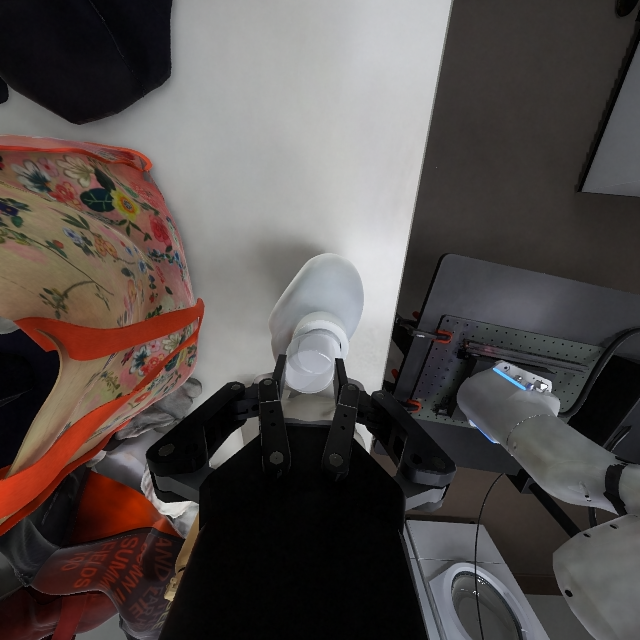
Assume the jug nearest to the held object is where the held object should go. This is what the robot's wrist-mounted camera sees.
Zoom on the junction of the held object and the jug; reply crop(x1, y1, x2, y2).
crop(270, 300, 390, 420)
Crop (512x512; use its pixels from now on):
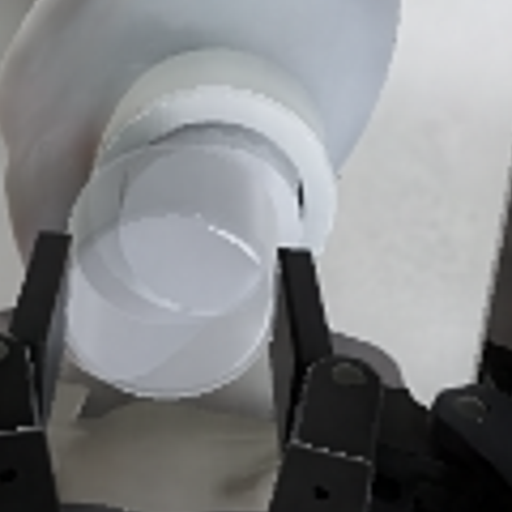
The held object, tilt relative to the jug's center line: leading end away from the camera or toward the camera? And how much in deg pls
toward, 4°
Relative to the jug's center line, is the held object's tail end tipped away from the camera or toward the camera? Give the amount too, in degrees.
away, 4°
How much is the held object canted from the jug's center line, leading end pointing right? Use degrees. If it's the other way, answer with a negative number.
0
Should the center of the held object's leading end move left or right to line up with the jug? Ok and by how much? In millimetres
right, 8 mm
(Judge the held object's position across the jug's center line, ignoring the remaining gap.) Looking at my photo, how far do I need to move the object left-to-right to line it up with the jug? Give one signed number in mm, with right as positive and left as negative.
+8 mm
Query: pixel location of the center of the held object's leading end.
(173, 237)
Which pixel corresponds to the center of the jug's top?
(210, 230)
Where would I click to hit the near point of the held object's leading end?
(176, 141)
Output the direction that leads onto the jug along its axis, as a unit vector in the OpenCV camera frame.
[0.00, -0.32, 0.95]
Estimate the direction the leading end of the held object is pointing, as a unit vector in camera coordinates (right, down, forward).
[-0.01, -0.39, 0.92]
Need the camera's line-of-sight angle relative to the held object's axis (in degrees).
31°
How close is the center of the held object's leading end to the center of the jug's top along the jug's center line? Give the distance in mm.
3 mm
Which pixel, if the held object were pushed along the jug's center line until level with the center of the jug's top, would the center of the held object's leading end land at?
(174, 230)
